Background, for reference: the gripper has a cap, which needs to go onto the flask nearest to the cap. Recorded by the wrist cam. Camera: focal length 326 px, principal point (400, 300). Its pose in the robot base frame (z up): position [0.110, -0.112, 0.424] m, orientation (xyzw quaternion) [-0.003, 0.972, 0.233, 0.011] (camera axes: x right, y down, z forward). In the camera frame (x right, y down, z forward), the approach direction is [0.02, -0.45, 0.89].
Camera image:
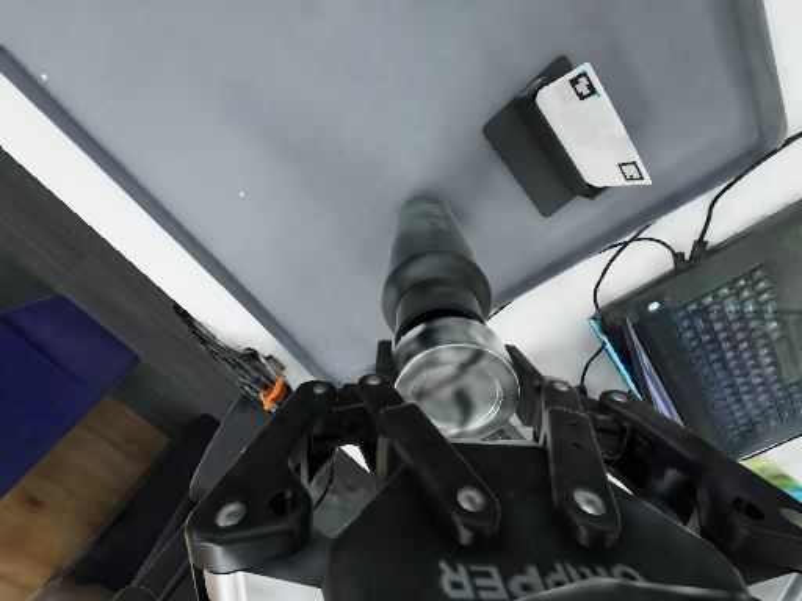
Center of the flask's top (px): (442, 345)
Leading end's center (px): (447, 367)
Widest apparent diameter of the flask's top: 96 px
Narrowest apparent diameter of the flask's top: 79 px
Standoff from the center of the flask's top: 12.6 mm
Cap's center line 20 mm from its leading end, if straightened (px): (452, 396)
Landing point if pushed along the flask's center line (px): (445, 351)
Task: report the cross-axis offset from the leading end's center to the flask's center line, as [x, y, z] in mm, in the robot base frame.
[1.9, -4.3, 0.0]
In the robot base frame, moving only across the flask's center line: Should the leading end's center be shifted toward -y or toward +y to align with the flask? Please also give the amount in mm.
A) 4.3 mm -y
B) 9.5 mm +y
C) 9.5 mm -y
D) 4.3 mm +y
A
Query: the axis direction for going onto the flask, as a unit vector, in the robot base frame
[0.00, 0.00, -1.00]
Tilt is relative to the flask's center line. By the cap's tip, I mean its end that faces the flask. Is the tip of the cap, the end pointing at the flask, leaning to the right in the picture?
No
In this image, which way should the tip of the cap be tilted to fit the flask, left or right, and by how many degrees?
Right, 3 degrees
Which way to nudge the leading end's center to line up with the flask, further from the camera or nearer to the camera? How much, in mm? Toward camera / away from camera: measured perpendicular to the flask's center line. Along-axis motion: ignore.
Nearer, 4.5 mm
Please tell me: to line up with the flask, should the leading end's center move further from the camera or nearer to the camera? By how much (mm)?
Nearer, 4.5 mm
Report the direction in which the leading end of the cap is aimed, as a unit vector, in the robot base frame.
[0.04, 0.01, -1.00]
